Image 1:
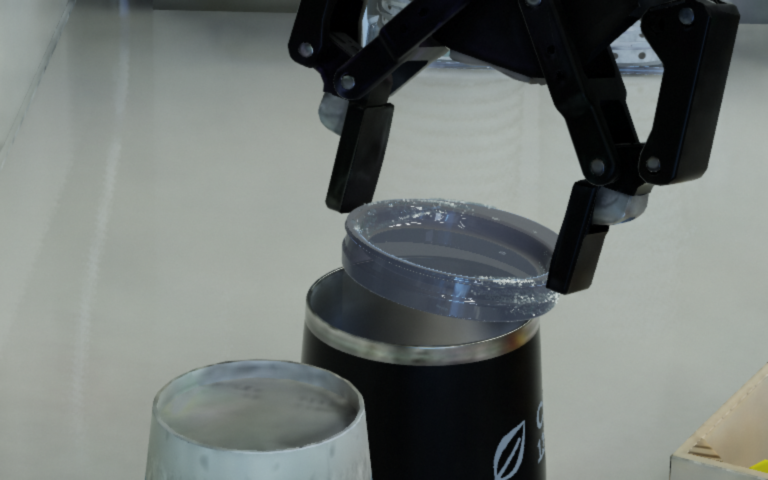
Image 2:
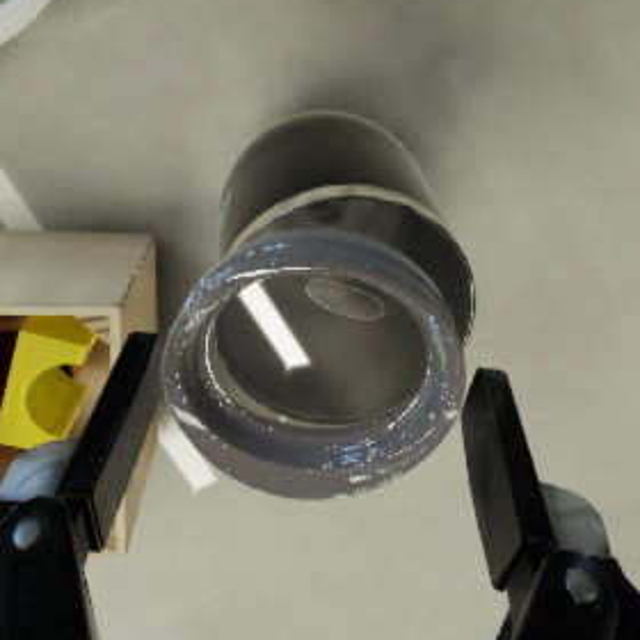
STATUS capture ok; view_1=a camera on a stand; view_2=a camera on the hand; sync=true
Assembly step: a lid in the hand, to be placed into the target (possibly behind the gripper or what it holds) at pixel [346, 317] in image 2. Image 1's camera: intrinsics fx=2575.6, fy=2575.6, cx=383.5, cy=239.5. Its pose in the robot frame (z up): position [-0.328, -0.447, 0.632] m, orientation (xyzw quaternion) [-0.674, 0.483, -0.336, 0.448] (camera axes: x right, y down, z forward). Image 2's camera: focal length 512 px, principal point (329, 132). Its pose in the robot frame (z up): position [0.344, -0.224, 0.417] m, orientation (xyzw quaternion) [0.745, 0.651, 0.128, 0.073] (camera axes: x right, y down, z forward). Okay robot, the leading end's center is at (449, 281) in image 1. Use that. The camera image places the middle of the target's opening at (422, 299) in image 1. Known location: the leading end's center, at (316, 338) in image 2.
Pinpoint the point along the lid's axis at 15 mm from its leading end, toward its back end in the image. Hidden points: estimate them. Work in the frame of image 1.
(458, 240)
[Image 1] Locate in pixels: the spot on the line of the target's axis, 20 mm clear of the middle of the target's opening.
(424, 245)
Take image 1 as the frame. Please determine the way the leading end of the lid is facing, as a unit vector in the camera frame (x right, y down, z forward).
[-0.18, 0.93, 0.32]
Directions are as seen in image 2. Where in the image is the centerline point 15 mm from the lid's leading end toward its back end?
(313, 383)
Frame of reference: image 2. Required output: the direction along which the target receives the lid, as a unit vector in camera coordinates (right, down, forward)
[-0.10, -0.27, 0.96]
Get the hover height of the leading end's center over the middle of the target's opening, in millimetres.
8.5 mm
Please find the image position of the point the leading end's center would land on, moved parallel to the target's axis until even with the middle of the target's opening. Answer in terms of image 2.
(314, 319)
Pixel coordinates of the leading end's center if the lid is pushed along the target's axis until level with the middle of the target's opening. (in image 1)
(448, 305)
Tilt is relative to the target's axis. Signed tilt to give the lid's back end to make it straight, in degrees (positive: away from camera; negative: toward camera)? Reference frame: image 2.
-5.6°
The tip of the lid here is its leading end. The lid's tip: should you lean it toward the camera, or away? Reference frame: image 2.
away
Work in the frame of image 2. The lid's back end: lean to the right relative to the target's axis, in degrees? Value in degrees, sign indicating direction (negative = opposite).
-7.8
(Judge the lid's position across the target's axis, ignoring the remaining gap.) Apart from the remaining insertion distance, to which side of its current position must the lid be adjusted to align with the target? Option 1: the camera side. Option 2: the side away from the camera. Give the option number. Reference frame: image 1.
2
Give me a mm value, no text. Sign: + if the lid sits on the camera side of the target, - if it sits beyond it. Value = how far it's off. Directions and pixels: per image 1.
3.8
